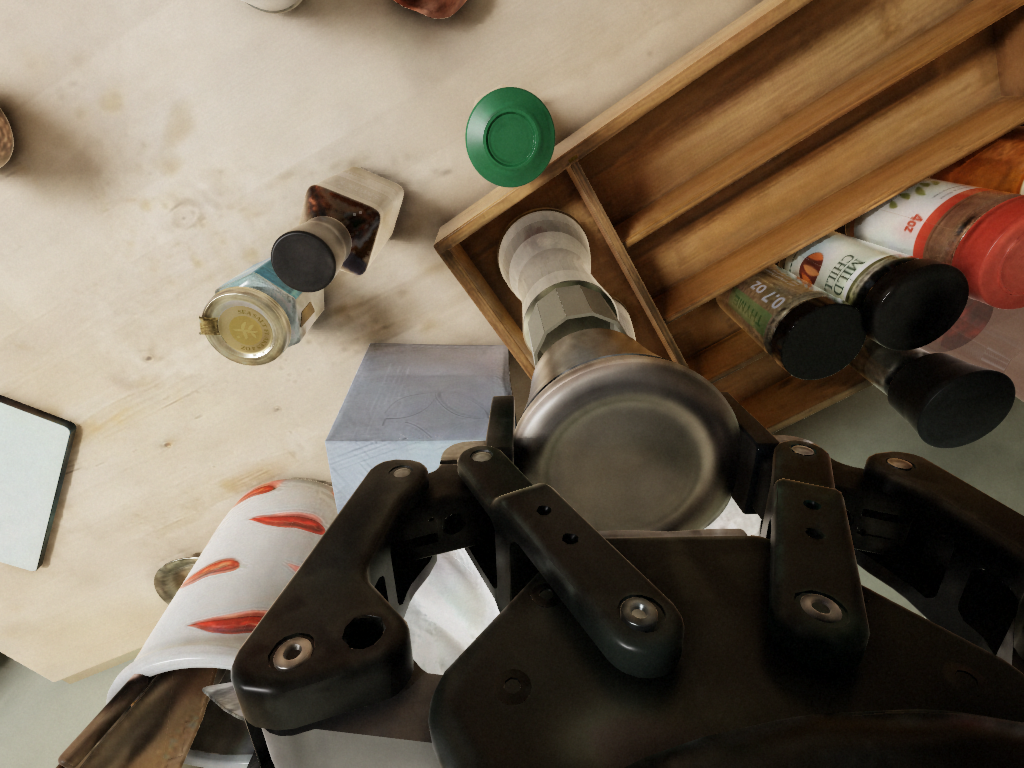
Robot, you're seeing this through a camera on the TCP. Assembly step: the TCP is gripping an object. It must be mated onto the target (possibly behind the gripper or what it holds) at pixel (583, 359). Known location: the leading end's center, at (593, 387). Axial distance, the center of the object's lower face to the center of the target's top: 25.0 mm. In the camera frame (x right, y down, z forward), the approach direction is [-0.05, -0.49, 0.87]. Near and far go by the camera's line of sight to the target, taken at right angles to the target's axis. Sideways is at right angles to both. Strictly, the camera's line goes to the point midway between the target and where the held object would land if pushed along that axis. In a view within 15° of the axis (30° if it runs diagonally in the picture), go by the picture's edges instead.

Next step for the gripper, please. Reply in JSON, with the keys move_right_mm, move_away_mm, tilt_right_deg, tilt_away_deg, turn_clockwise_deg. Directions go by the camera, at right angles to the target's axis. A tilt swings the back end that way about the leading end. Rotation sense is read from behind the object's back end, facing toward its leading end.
{"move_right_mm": 0.4, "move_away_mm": 0.3, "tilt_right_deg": 0, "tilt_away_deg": 8, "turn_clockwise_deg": 0}
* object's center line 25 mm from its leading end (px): (604, 415)
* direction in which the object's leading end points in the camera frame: [0.00, -0.37, 0.93]
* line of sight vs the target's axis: 29°
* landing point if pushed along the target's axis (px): (582, 359)
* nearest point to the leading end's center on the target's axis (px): (594, 387)
